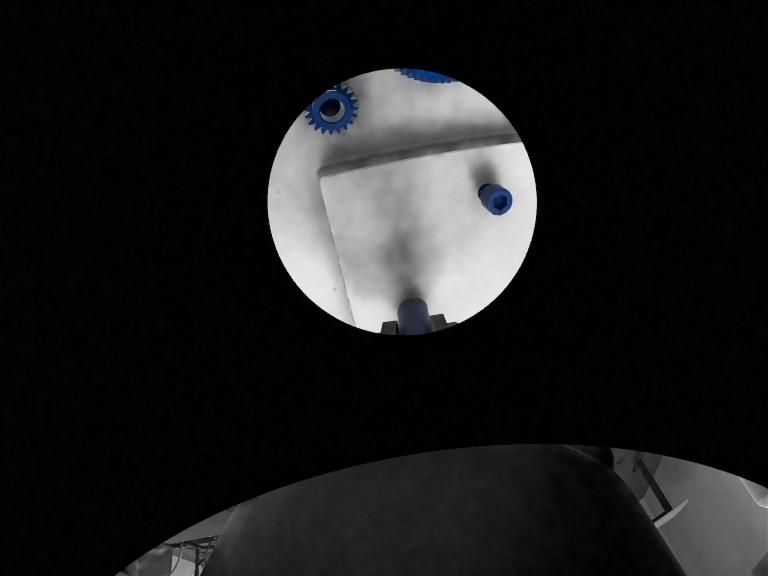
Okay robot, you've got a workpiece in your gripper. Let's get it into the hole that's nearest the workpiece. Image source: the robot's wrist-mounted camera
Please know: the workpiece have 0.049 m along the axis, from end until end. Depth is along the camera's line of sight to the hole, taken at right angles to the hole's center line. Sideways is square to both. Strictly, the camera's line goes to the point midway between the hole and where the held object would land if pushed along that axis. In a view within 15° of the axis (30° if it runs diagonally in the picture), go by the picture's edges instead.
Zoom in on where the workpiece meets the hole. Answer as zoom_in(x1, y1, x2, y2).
zoom_in(350, 280, 450, 380)
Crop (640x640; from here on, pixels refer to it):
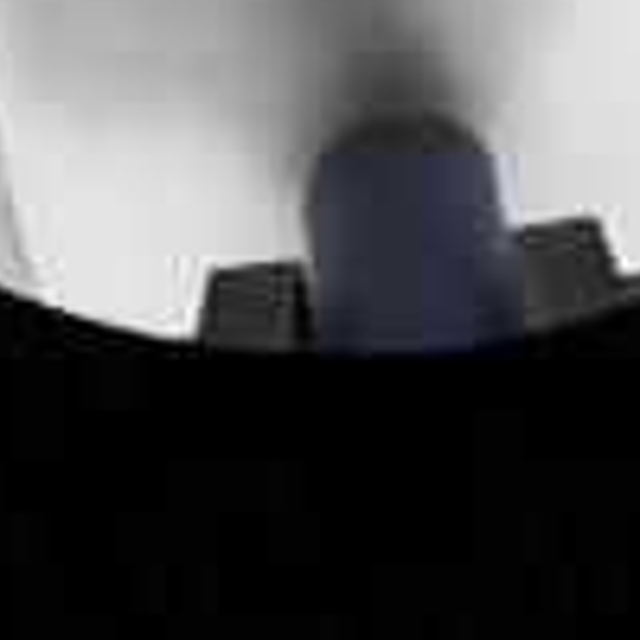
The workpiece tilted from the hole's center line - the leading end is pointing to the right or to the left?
Right
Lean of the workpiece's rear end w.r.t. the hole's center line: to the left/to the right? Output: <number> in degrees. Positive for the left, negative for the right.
+8
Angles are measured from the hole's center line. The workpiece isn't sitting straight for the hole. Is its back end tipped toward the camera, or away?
Toward
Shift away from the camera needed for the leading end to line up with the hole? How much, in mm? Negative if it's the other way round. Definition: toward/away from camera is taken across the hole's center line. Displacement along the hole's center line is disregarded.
+2.1
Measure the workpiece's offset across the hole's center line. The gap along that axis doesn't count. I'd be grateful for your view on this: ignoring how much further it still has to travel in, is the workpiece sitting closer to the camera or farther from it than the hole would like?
closer
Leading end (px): [401, 199]
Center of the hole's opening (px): [401, 199]
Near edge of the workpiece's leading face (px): [369, 118]
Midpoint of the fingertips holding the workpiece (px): [423, 402]
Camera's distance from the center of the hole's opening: 19.8 cm
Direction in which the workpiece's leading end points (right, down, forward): [0.01, -0.45, 0.89]
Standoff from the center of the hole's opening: 2.7 mm
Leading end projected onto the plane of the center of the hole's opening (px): [393, 180]
